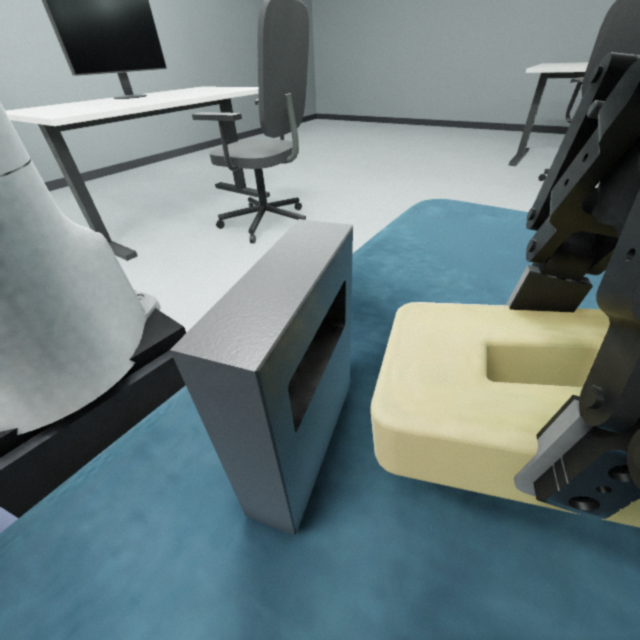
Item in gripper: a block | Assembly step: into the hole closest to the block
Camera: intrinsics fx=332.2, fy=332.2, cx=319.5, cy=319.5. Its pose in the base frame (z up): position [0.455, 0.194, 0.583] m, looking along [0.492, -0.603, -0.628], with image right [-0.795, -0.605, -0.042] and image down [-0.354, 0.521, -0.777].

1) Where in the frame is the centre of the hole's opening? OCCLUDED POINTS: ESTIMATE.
(323, 348)
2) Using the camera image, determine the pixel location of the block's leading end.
(386, 374)
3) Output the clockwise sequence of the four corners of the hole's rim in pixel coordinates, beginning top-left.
(345, 278), (345, 324), (295, 435), (287, 385)
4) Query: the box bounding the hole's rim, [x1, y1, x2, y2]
[287, 278, 345, 435]
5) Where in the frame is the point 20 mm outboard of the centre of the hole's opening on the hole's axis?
(366, 357)
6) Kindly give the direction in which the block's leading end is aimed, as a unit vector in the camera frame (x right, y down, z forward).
[-0.93, -0.08, 0.35]
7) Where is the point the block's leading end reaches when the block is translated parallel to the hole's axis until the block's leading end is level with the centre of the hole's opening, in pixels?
(320, 359)
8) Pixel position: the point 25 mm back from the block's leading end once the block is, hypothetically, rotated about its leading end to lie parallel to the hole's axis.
(448, 388)
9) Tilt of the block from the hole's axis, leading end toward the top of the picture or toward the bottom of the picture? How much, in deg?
5° down
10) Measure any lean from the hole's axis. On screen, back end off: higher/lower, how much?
Higher, 5°
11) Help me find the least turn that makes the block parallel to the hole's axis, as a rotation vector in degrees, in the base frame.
[2, -7, -1]
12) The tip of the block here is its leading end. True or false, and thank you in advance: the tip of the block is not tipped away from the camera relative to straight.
False
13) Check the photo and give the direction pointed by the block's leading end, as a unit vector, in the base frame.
[0.94, 0.31, -0.12]
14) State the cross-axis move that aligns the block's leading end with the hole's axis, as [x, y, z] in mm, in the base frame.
[1.5, -4.6, 2.5]
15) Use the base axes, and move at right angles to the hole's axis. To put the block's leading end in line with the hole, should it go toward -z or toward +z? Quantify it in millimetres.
3 mm +z
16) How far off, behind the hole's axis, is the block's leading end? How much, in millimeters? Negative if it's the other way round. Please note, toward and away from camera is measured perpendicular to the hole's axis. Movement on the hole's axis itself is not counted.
-1
